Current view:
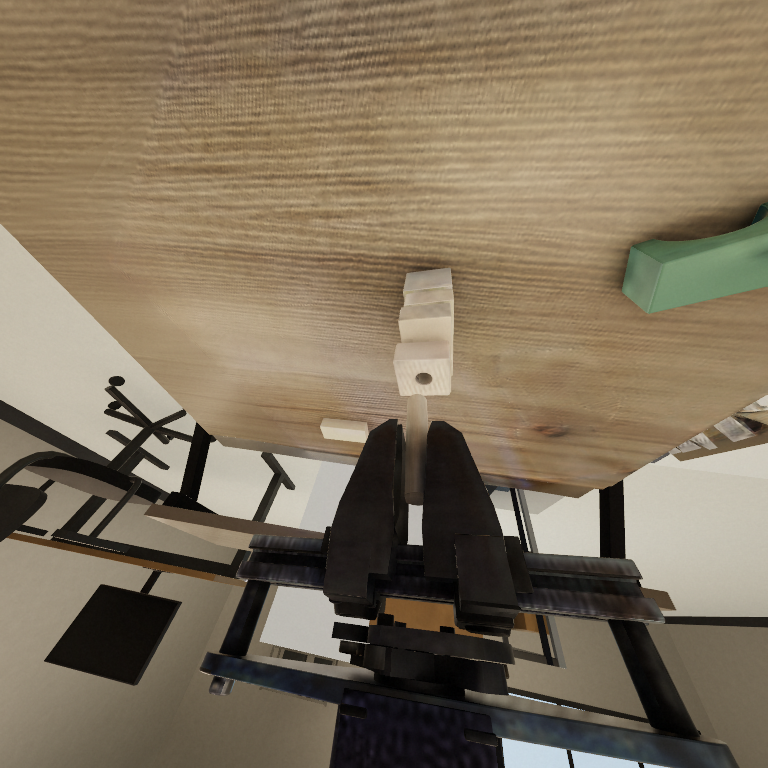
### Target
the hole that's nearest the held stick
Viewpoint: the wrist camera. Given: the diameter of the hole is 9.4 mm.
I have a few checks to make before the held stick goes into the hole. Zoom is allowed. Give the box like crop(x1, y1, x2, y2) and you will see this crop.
crop(340, 300, 510, 470)
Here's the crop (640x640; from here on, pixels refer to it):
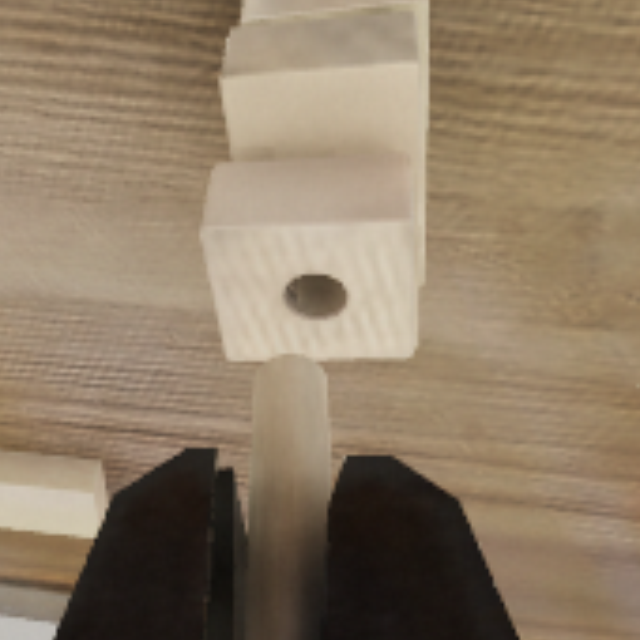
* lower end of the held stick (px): [290, 379]
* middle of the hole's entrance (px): [315, 298]
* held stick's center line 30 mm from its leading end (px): [289, 578]
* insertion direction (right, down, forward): [0.15, -0.72, 0.68]
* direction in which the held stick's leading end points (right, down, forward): [0.11, -0.63, 0.77]
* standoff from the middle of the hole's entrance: 23.6 mm
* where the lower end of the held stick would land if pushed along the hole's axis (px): [299, 255]

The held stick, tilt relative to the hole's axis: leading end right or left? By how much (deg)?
left, 2.7°

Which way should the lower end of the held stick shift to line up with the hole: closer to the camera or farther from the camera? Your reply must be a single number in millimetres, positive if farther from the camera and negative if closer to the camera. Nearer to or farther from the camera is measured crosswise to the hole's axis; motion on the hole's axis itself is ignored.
8.6

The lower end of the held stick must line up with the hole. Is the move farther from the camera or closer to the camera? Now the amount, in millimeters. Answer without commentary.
farther, 8.6 mm

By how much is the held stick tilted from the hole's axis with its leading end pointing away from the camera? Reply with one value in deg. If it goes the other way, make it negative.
7.1

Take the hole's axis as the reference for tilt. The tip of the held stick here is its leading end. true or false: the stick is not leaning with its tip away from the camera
false
